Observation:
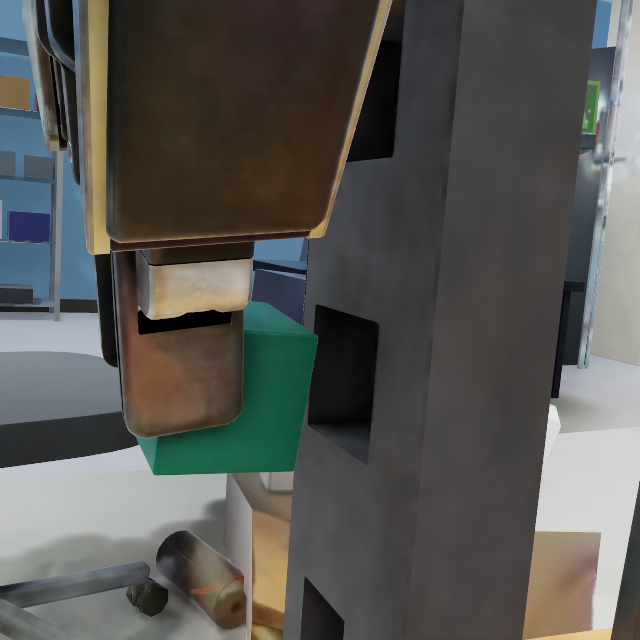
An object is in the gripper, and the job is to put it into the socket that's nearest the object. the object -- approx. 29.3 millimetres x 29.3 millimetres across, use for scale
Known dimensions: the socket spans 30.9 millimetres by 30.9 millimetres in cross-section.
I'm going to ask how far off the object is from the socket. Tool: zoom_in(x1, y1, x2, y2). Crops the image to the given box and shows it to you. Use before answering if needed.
zoom_in(150, 270, 470, 590)
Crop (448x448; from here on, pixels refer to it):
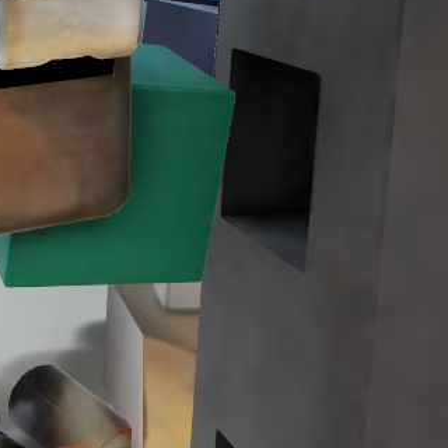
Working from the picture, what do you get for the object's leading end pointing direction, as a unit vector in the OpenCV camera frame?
[0.89, 0.07, 0.45]
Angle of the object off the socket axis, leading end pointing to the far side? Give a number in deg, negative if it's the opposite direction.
1.0
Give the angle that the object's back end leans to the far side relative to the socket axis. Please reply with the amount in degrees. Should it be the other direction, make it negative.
-1.0
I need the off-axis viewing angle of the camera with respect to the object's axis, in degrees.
66.3
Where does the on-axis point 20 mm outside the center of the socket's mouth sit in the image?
(151, 157)
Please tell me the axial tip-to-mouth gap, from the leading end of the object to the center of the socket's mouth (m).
0.0148
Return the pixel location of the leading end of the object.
(183, 156)
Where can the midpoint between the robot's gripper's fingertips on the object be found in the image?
(14, 168)
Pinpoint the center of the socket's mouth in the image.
(265, 152)
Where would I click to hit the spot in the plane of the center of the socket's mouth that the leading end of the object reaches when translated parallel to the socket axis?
(266, 153)
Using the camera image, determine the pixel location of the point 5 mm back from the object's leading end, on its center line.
(153, 155)
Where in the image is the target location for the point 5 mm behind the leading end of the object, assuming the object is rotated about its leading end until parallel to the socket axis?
(153, 157)
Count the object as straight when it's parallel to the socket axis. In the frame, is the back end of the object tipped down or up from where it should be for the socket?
up
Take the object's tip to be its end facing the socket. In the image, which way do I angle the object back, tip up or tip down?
Tip up
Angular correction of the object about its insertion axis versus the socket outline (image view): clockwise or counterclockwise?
counterclockwise
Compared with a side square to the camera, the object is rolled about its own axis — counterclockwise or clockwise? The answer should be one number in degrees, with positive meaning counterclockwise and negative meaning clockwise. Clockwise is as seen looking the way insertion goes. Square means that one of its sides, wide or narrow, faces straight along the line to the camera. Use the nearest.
-18.3
